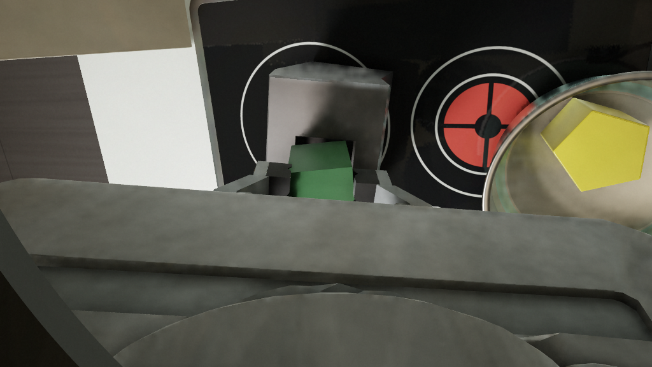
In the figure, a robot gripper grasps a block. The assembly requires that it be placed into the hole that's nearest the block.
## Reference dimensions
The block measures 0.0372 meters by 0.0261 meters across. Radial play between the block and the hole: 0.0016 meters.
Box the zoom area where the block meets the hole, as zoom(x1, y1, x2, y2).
zoom(250, 90, 400, 240)
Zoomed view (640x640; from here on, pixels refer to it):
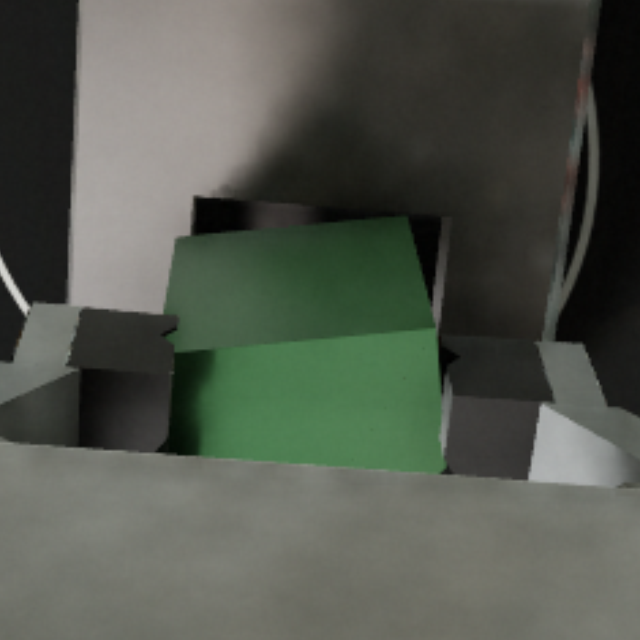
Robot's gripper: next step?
Twist the block 10° clockwise, as seen from its rear end. Then slide it straight in.
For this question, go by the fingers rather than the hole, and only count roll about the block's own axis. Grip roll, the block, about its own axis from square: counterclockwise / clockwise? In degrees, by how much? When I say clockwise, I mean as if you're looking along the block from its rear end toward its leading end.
Counterclockwise, 10°
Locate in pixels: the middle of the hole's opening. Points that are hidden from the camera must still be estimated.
(307, 373)
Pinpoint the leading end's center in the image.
(306, 378)
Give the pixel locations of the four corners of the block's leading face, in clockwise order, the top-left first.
(175, 236), (407, 215), (429, 510), (212, 531)
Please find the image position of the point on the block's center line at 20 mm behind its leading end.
(310, 447)
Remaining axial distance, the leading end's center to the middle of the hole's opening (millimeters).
1.1 mm
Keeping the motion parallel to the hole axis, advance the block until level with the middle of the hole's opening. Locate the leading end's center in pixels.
(306, 375)
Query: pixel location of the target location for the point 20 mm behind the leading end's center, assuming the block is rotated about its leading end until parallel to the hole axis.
(307, 443)
